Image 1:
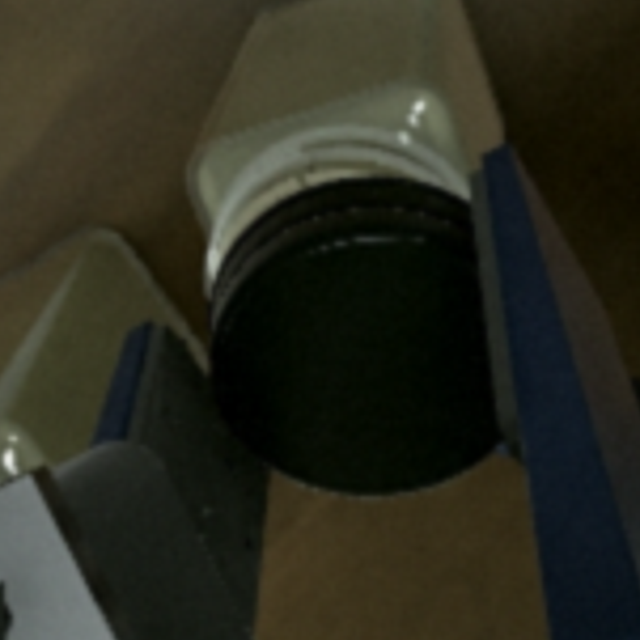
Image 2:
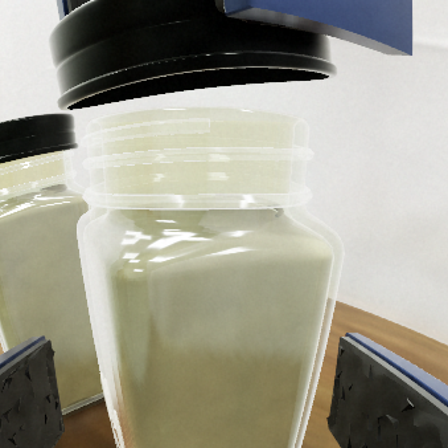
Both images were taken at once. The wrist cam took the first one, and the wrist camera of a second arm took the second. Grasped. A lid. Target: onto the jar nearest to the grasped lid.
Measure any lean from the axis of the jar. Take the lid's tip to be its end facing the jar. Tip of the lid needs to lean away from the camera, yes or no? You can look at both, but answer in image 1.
Yes
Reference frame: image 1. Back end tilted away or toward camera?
away
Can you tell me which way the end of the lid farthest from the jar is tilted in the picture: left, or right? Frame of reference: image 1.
Right
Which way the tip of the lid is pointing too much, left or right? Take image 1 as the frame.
It points too much to the left.
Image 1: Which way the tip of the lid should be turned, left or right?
It should be turned to the right.
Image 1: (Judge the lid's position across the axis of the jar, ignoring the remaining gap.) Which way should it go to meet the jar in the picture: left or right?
Left
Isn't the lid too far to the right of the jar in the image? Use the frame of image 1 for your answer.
Yes
